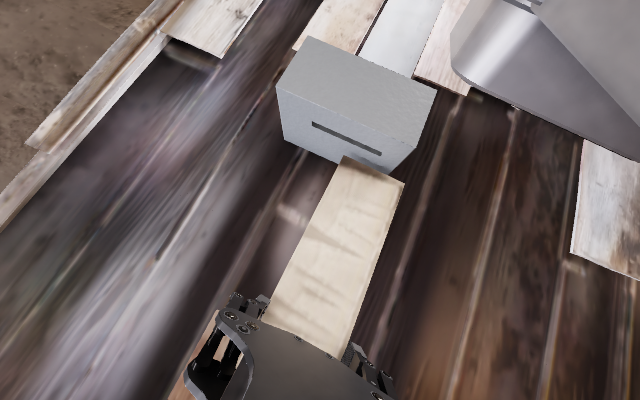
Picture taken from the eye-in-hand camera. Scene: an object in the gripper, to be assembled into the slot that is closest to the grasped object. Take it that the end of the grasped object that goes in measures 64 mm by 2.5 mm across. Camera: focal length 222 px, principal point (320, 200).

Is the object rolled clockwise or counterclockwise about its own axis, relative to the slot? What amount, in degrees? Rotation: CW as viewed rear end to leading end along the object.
Counterclockwise, 0.1°
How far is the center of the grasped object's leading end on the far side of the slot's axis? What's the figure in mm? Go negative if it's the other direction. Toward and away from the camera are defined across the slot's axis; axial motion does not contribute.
19.2
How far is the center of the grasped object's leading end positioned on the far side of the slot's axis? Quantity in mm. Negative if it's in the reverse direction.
19.2
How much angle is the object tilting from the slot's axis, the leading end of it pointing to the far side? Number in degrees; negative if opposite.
5.9
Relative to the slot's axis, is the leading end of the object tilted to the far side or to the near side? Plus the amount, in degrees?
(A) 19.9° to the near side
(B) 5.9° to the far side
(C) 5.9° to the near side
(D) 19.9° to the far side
B
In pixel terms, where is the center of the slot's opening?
(346, 138)
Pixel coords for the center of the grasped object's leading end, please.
(373, 169)
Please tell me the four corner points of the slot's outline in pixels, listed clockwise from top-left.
(311, 121), (383, 152), (380, 156), (311, 125)
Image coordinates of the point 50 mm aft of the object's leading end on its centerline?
(354, 214)
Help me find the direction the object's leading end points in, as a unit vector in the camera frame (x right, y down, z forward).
[0.42, -0.83, 0.36]
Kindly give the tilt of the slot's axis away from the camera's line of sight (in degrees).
58.1°
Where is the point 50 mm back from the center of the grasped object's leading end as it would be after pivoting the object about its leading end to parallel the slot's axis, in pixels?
(354, 216)
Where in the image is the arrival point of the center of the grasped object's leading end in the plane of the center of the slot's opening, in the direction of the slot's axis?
(376, 163)
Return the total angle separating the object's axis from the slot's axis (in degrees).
6.0°
